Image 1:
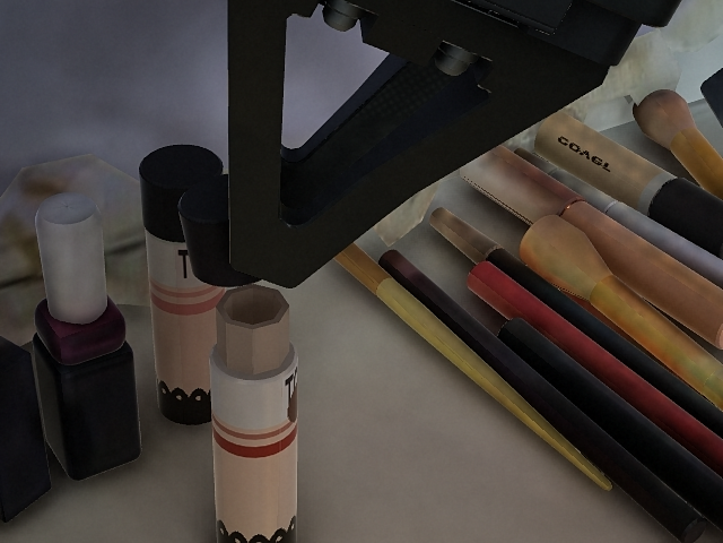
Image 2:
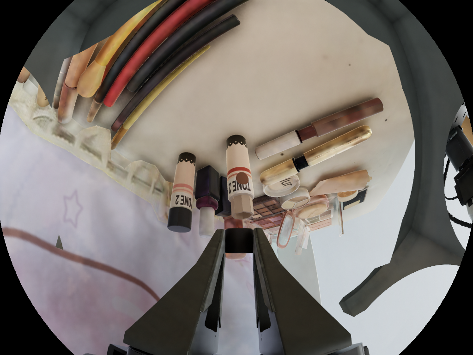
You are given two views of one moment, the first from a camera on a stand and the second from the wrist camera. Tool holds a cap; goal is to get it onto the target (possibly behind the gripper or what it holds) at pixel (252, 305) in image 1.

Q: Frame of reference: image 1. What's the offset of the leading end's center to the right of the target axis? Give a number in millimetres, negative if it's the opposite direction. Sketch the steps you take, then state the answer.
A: Leading end at (239, 262), target at (252, 305)
Gap along the axis ≈ 9.0 mm
Pushed straight on, it lands at (240, 296)
Its miss has a component of 12.4 px to the left
Scale that way ≈ 4.78 px/mm
Offset = 12.4 / 4.78 = 2.6 mm
Answer: -2.6
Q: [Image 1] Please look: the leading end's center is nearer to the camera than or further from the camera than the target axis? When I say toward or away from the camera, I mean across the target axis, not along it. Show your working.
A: Image 1: leading end at (239, 262), target at (252, 305)
Image 2: leading end at (239, 229), target at (242, 215)
Let g be the gap along the axis, d the offset away from image 1's camera, and s the offset to the right in image 1
s ≈ -2.6 mm
In image 1 it looks 9.1 mm out along the axis: 0.79 g + 0.62 d = 9.1
In image 2 it looks -3.3 mm across the axis (right is positive): -1.0 d + 0.02 s = -3.3
Solving: g = 9.0 mm, d = 3.2 mm
Answer: Further
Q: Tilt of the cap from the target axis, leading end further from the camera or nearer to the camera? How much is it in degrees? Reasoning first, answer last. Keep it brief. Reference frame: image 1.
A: If it were straight, the cap would be seen about 54° from end-on
It's seen about 58° from end-on
Its back end leans 58 - 54 = 4° further from the camera, so its leading end points nearer to the camera
Answer: 4 degrees nearer
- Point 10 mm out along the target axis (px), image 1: (252, 267)
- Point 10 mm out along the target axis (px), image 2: (244, 229)
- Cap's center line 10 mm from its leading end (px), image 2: (239, 244)
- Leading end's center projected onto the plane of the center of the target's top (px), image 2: (238, 217)
